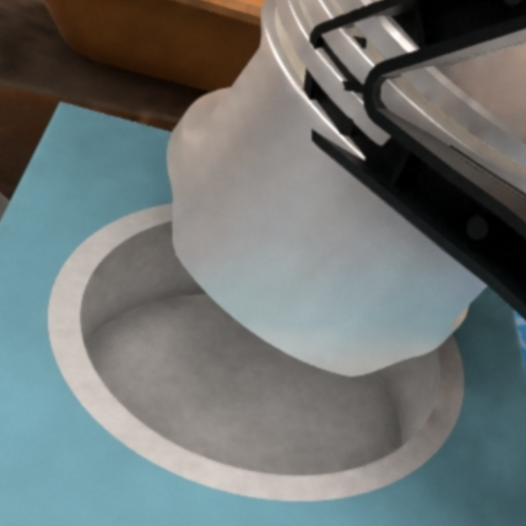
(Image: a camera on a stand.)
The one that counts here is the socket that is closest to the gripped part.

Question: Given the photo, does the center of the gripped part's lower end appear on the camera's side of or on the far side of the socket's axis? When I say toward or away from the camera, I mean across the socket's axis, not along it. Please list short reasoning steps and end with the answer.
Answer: Lower end at [306, 245], socket at [273, 329]
Gap along the axis ≈ 10.3 mm
Pushed straight in, it lands at [289, 291]
Its miss has a component of 41.5 px away from the camera
Scale that way ≈ 4.02 px/mm
Offset = 41.5 / 4.02 = 10.3 mm
Answer: Far side
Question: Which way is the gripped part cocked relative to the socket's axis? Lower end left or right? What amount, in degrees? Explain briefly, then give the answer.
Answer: Lower end at [306, 245]
30 mm back along its center line: [416, 113]
If it were straight, that would be at [363, 91]
The difference has a component of 58.0 px right
At about 6.81 px/mm, that's 58.0 / 6.81 = 8.5 mm
Its back end leans asin(8.5 / 30) = 16° that way, so its lower end points left
Answer: 16° left
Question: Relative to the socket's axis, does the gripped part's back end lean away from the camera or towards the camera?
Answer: Away
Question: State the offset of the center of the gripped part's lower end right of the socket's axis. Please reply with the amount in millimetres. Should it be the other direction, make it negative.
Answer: 0.3
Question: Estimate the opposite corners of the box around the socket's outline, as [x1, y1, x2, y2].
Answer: [80, 216, 439, 474]
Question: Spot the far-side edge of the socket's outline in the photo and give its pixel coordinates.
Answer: [309, 231]
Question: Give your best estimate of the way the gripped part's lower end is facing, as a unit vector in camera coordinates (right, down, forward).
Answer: [-0.64, 0.66, 0.39]
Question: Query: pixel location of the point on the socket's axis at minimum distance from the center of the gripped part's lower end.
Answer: [290, 282]
